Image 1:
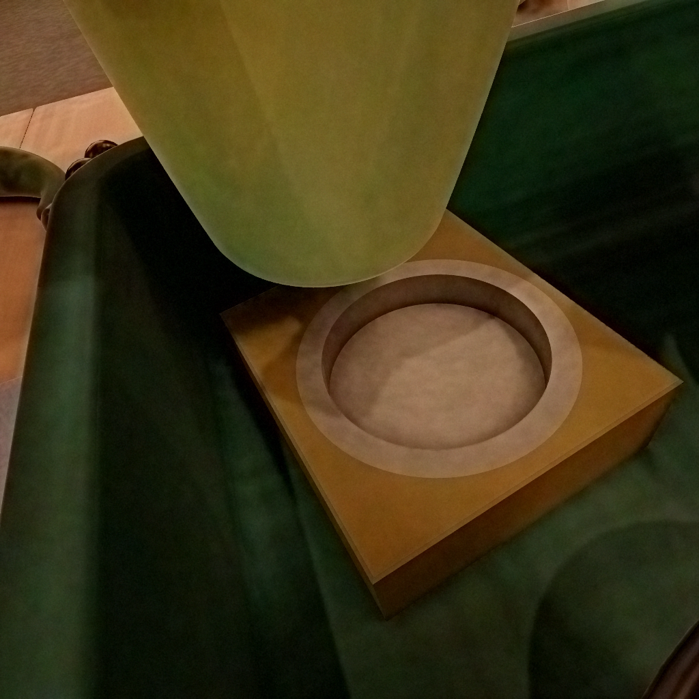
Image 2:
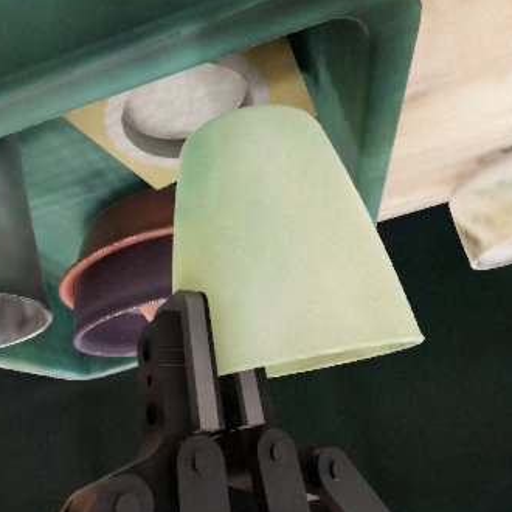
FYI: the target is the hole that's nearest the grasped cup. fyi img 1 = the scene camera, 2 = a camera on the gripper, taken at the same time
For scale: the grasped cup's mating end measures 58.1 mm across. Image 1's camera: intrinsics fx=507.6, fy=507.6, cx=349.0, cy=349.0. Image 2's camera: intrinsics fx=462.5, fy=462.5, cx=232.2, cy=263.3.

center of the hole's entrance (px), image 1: (432, 349)
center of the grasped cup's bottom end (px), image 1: (325, 210)
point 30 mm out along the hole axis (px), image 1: (428, 260)
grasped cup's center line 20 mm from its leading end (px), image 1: (316, 128)
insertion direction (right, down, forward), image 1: [0.15, 0.65, 0.75]
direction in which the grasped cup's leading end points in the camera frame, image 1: [0.05, 0.61, 0.79]
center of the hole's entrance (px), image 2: (189, 116)
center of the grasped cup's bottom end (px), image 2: (249, 146)
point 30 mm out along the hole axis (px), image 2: (204, 173)
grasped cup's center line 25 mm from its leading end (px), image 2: (262, 207)
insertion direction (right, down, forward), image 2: [-0.24, -0.90, 0.37]
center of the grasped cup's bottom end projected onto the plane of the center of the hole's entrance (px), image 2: (227, 74)
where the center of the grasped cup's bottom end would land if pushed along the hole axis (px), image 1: (348, 317)

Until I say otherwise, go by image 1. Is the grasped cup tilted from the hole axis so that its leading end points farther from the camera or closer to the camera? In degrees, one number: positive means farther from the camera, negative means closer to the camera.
3

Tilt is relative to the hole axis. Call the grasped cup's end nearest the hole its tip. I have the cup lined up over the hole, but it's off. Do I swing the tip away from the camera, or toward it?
Toward the camera.

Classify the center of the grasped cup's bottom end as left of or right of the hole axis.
left

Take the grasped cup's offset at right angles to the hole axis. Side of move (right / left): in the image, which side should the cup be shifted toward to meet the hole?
Right

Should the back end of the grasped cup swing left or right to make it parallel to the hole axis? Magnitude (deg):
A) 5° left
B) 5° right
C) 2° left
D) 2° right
A

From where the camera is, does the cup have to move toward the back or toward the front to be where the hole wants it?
front

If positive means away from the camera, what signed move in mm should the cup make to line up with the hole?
-16.1 mm

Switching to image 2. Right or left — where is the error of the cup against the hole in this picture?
Right

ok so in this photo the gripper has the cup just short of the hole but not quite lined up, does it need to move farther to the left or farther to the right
farther to the left

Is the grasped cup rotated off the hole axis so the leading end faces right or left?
right

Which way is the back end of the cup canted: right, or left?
It's canted left.
